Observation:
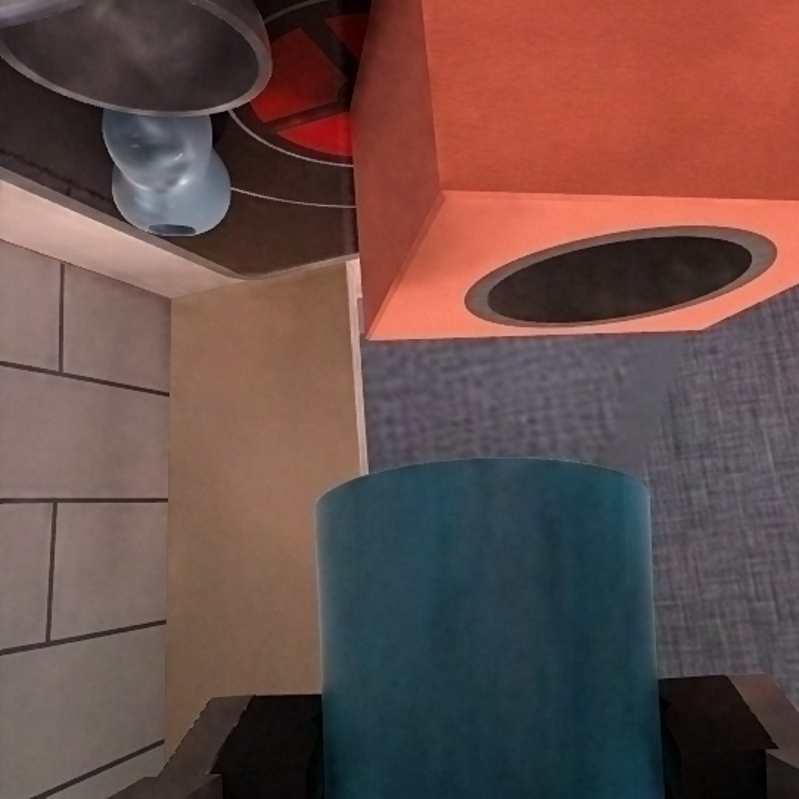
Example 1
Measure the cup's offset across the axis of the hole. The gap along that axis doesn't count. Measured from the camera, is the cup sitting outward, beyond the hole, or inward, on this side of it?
Inward
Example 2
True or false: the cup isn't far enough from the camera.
True
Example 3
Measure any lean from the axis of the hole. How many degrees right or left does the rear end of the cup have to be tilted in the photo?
2° right.
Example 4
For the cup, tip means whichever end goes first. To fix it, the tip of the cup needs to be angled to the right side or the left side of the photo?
It needs to be angled to the left side.
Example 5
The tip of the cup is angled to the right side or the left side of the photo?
It is angled to the right side.
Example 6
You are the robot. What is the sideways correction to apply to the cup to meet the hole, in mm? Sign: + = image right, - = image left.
+24 mm
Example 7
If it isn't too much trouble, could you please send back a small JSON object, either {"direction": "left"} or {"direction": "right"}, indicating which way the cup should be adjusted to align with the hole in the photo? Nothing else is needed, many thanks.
{"direction": "right"}
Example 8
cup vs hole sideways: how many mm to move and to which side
24 mm, right
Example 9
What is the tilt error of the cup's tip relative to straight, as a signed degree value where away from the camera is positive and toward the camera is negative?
+14°
